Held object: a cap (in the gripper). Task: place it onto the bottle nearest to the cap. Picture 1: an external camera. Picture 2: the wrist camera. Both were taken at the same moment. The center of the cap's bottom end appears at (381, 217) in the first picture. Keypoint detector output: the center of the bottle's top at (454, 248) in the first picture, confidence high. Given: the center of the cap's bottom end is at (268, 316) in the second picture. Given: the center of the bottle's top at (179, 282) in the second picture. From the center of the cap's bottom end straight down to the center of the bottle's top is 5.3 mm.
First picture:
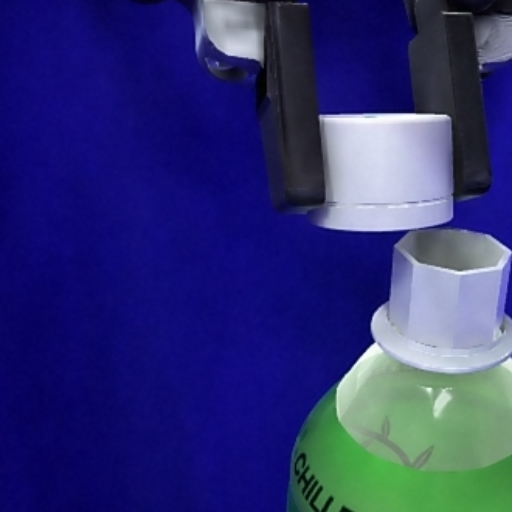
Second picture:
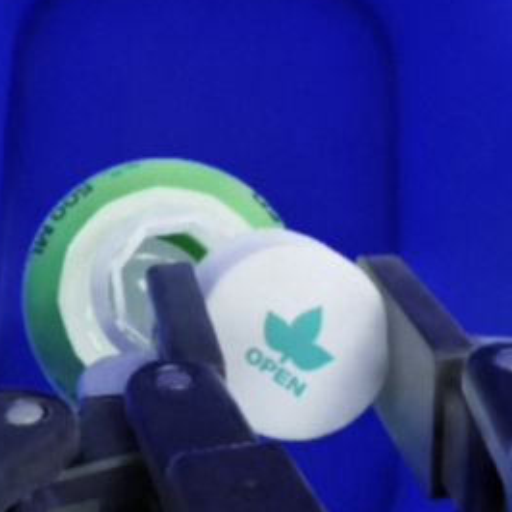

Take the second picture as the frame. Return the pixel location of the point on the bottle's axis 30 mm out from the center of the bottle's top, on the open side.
(194, 270)
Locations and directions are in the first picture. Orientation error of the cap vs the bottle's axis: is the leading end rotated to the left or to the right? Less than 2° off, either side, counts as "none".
Right
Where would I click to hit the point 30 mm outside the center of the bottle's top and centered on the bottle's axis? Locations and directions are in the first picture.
(469, 107)
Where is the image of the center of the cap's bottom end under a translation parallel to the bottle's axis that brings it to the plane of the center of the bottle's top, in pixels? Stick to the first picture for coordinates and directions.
(379, 241)
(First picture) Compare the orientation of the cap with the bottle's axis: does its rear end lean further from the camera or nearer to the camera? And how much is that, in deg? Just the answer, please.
11° further
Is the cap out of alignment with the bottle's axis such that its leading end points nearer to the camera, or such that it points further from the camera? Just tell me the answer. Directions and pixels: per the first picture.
Nearer
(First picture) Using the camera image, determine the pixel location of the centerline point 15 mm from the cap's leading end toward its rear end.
(379, 144)
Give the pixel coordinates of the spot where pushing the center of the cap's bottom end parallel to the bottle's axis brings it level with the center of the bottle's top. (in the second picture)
(263, 317)
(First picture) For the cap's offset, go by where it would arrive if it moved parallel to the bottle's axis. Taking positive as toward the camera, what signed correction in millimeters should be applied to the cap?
+0.8 mm
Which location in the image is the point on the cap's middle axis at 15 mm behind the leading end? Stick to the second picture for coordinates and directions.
(286, 334)
